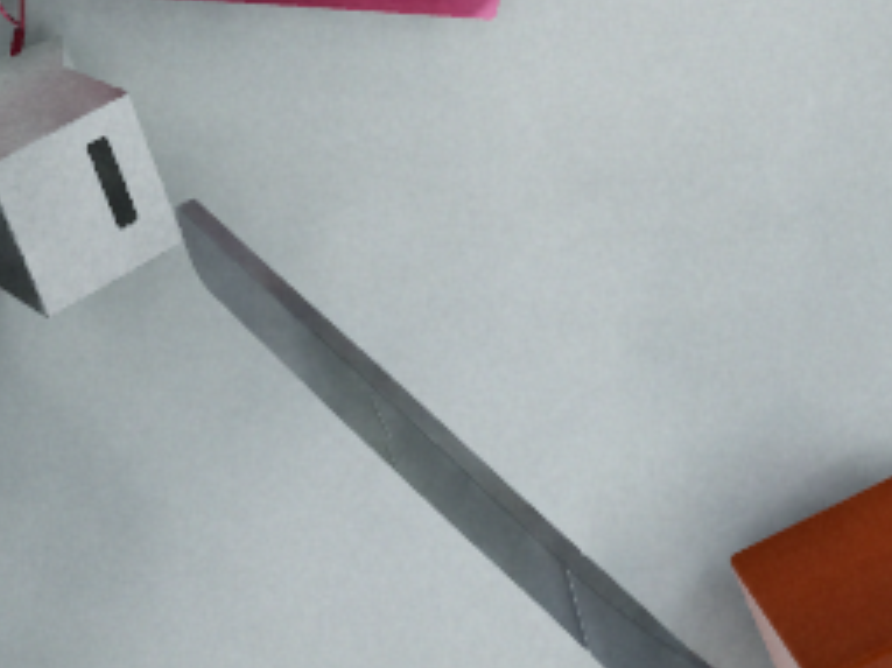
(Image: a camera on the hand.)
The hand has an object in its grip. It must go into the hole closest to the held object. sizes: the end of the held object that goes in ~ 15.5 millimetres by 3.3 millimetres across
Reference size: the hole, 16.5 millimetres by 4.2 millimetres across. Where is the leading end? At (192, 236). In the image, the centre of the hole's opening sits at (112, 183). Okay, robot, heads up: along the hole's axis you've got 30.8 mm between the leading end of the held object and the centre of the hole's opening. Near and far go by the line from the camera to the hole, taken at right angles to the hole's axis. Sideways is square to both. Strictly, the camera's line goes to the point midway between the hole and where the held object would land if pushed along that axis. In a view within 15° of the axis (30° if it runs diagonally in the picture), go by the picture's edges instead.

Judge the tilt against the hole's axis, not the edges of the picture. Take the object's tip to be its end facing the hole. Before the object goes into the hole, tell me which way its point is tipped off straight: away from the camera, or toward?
Away
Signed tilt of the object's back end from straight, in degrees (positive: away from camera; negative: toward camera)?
-5°
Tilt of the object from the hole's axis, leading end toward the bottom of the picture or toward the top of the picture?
up
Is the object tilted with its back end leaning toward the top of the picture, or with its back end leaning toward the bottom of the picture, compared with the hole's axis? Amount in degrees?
7° down
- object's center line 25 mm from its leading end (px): (255, 294)
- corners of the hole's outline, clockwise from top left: (84, 145), (106, 134), (139, 219), (118, 231)
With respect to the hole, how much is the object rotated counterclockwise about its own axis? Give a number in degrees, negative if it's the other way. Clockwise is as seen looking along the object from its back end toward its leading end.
-1
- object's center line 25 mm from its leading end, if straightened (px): (277, 279)
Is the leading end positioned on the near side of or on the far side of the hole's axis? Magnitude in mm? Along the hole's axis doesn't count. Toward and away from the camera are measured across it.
0.9 mm to the near side
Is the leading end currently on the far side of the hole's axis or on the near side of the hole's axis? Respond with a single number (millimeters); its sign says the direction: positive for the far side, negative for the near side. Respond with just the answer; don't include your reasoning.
-0.9
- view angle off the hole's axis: 30°
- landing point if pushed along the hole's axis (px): (103, 191)
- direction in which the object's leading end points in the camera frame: [-0.44, -0.34, 0.83]
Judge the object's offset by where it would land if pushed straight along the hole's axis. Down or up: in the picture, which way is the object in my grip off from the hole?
down
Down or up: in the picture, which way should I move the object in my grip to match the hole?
up
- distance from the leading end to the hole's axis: 2.2 mm
